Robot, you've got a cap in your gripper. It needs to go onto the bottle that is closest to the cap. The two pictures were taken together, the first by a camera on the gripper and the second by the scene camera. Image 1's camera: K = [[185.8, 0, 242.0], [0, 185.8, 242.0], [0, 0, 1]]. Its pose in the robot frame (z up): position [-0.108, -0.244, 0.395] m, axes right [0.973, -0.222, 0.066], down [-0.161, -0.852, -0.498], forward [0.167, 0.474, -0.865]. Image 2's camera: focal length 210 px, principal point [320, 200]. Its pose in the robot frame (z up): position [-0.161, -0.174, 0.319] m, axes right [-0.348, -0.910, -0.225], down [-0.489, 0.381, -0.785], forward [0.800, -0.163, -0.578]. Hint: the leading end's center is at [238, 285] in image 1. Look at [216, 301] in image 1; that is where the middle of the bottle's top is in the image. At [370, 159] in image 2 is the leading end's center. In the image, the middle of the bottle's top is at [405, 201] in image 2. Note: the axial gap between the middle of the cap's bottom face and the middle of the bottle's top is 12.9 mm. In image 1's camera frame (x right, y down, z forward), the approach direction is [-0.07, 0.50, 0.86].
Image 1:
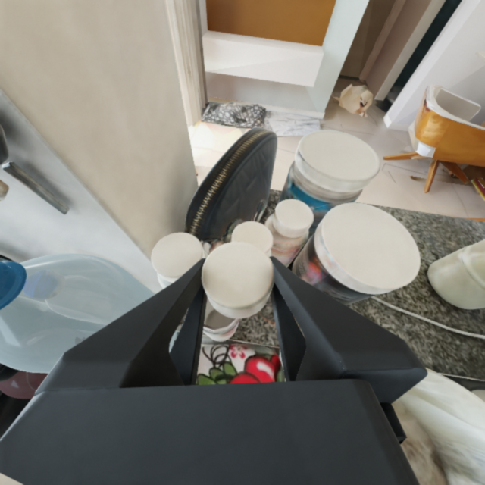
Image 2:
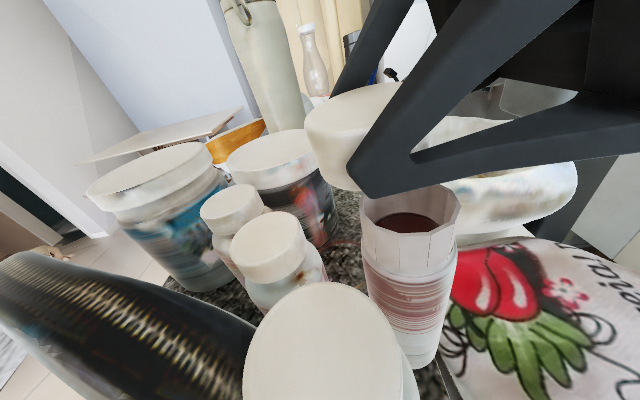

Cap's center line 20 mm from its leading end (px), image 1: [238, 272]
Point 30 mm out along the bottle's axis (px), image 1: [213, 289]
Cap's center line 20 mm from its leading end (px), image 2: [362, 108]
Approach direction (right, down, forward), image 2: [0.23, 0.78, 0.58]
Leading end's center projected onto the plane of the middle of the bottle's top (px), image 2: [373, 187]
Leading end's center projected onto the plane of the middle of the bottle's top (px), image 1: [237, 291]
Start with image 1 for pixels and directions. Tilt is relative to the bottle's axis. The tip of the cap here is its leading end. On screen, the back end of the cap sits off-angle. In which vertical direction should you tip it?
Down
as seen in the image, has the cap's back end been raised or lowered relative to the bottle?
it's been raised.
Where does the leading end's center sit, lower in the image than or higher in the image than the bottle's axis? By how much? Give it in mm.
Higher, 7.1 mm
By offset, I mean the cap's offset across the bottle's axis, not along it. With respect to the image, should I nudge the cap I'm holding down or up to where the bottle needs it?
down
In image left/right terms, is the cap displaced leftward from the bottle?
No
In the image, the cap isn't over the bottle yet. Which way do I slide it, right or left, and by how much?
Left, 14.2 mm
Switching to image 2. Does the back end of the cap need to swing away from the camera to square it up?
Yes
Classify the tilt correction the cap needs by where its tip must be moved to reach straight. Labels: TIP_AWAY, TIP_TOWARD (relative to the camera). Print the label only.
TIP_TOWARD
